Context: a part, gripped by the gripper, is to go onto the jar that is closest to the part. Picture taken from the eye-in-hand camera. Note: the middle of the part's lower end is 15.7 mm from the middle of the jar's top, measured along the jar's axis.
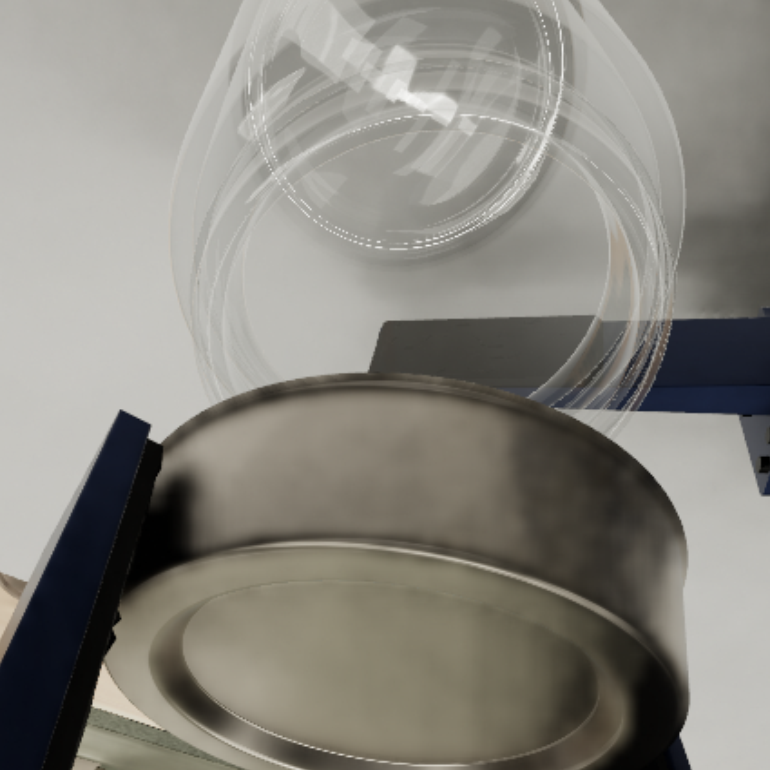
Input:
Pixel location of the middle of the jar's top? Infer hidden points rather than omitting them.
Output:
[426, 359]
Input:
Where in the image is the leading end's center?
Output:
[396, 574]
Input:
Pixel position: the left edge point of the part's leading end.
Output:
[145, 560]
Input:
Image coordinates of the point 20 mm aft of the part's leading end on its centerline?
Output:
[380, 707]
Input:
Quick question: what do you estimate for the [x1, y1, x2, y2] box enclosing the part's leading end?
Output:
[133, 367, 686, 693]
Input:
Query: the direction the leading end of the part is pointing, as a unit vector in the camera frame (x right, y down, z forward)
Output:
[0.15, -0.82, 0.55]
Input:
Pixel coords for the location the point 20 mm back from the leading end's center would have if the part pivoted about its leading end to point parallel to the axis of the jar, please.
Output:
[400, 696]
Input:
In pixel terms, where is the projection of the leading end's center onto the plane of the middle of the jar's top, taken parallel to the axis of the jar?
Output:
[394, 498]
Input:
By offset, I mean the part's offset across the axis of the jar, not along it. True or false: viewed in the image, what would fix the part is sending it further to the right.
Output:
True
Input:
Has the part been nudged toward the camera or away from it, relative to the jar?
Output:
Away from it
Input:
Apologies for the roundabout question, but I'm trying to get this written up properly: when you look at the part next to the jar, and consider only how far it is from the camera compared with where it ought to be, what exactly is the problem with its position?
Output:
It's too far from the camera
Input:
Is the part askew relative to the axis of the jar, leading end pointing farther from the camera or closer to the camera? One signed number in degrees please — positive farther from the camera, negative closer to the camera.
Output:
-8
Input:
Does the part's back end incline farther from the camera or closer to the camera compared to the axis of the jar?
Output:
farther
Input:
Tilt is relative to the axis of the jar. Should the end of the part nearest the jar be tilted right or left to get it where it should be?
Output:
left
